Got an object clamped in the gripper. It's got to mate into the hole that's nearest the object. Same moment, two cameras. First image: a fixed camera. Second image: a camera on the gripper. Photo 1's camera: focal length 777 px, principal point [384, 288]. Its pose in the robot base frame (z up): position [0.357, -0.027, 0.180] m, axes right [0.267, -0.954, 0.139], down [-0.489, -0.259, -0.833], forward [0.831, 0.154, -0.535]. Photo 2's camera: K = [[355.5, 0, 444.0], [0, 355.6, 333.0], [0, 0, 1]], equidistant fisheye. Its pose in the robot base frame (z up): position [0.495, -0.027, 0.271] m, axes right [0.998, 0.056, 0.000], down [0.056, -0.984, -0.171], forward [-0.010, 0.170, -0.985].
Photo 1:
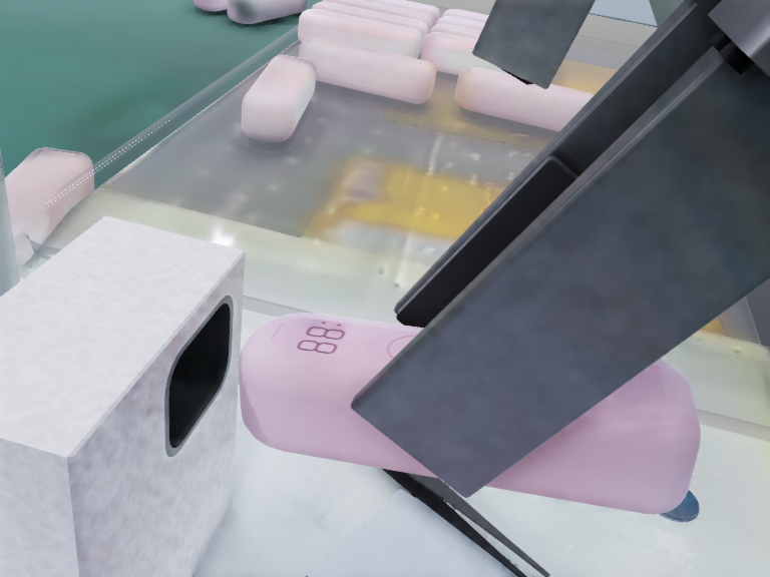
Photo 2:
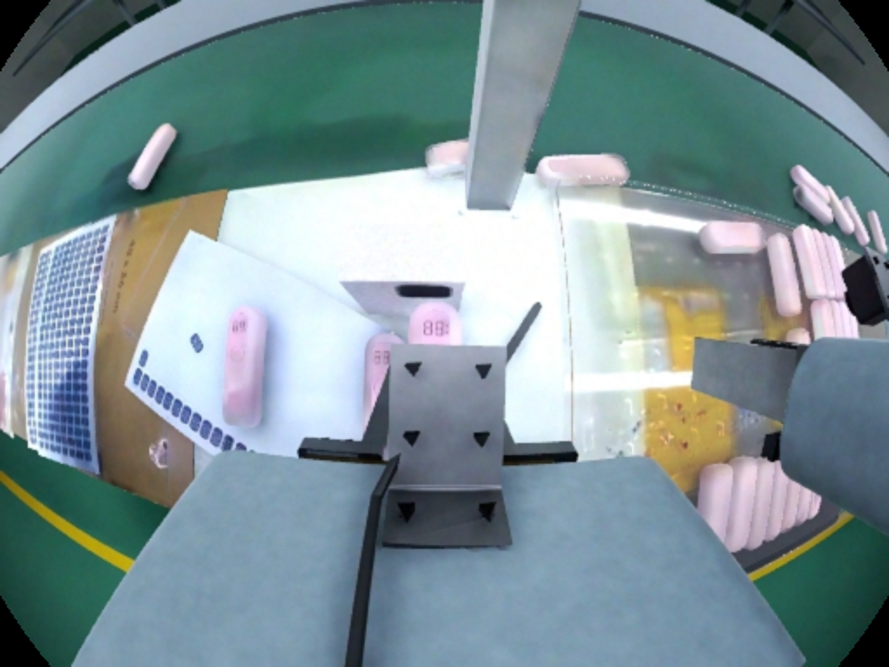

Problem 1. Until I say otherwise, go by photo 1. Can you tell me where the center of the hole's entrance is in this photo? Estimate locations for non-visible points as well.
[201, 373]
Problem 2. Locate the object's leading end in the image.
[246, 371]
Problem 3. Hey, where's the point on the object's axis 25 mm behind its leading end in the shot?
[351, 387]
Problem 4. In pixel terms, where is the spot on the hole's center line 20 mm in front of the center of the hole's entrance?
[286, 397]
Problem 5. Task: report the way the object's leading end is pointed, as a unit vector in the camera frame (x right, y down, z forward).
[-0.97, -0.12, 0.19]
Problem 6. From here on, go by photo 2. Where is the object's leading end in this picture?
[435, 305]
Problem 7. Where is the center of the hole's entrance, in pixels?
[424, 291]
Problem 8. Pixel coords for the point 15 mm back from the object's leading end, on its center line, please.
[434, 329]
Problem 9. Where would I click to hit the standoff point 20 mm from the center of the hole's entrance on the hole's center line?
[423, 324]
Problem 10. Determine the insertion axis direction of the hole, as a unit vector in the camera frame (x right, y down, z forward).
[0.02, -0.99, 0.17]
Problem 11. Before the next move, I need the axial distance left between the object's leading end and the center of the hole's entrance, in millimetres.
8 mm
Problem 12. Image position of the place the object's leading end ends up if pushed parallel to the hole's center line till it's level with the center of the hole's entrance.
[435, 293]
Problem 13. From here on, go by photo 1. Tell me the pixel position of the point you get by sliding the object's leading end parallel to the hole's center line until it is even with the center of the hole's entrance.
[214, 362]
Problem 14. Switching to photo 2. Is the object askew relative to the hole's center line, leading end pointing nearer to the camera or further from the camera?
Further
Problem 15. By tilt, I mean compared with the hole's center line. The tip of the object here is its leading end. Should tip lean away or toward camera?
toward
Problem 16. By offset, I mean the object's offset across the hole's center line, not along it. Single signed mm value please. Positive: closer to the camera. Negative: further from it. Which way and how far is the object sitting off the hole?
-2
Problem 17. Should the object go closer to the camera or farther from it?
Closer
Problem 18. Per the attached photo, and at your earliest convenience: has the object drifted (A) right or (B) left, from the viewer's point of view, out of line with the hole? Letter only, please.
A
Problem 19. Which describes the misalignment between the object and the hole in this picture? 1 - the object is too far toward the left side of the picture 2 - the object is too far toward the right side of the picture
2
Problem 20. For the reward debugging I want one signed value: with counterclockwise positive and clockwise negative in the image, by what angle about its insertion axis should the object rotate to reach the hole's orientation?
5°
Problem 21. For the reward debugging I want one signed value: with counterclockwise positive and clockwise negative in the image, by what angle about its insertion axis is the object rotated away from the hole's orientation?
-5°
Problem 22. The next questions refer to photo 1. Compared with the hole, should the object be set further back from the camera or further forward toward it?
Further forward
